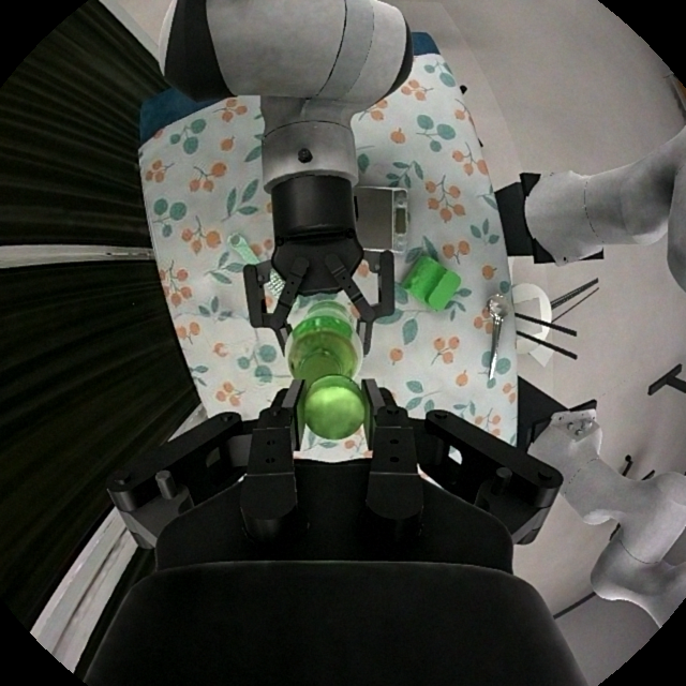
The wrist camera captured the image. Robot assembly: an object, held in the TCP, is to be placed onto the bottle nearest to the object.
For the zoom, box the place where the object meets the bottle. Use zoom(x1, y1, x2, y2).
zoom(280, 320, 410, 450)
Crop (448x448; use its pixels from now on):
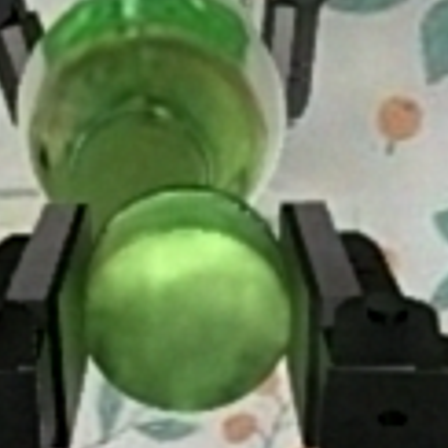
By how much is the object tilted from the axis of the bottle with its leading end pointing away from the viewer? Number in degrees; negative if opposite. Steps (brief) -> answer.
If it were straight, the object would be seen about 25° from end-on
It's seen about 25° from end-on
Its tail end leans 25 - 25 = 0°
Final answer: 0
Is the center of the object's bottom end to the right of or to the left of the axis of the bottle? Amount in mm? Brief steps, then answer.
Leading end at [186, 276], bottle at [136, 209]
Gap along the axis ≈ 27.6 mm
Pushed straight on, it lands at [188, 210]
Its miss has a component of 51.5 px to the right
Scale that way ≈ 5.56 px/mm
Offset = 51.5 / 5.56 = 9.3 mm
Final answer: 9.3 mm right
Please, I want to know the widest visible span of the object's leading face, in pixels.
196
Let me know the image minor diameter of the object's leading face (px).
177
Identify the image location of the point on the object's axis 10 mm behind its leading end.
[186, 305]
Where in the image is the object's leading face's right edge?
[283, 284]
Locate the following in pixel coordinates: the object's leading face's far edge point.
[177, 361]
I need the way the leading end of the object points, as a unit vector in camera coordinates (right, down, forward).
[-0.03, -0.24, 0.97]
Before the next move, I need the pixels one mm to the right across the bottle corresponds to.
5.5
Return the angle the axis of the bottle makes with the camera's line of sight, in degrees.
22
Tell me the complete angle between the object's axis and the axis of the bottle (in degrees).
1
